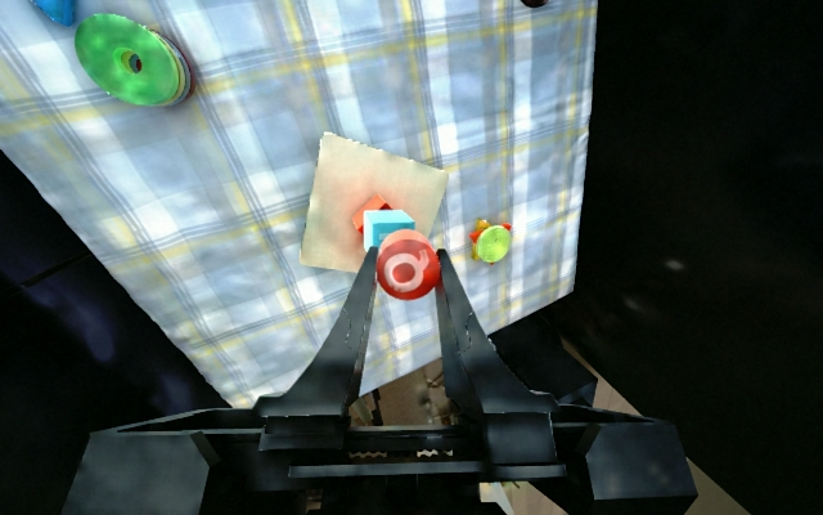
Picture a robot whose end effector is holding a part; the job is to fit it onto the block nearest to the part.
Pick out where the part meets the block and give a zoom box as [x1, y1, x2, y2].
[360, 180, 490, 310]
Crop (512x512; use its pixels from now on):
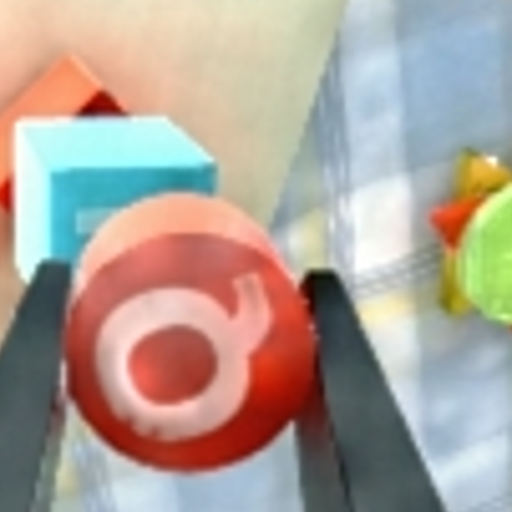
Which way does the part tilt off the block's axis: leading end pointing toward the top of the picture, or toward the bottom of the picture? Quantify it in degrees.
down, 10.0°
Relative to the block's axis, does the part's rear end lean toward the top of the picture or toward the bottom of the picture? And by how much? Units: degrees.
up, 10.0°
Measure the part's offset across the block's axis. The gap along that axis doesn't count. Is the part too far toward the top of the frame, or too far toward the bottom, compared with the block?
Too far toward the top
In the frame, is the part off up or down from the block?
up
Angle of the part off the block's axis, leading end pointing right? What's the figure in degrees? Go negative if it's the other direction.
+14.5
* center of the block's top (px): [132, 249]
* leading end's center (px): [179, 297]
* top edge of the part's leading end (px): [177, 193]
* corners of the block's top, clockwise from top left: [47, 167], [221, 162], [208, 322], [45, 335]
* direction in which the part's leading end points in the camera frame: [-0.07, -0.26, 0.96]
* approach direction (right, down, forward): [-0.32, -0.41, 0.86]
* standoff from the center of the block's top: 26.9 mm
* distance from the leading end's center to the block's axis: 3.1 mm
